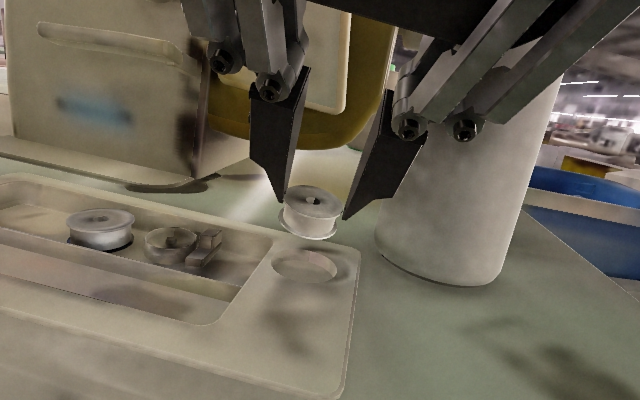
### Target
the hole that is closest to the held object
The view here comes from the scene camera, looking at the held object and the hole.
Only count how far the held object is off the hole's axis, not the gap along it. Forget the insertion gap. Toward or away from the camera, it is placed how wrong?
Too far away from the camera

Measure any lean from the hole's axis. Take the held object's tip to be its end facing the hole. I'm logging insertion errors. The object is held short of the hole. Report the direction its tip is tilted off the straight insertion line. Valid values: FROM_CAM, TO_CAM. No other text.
FROM_CAM

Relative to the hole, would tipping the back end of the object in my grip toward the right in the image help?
No

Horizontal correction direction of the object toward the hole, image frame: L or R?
R

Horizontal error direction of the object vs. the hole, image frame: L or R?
L
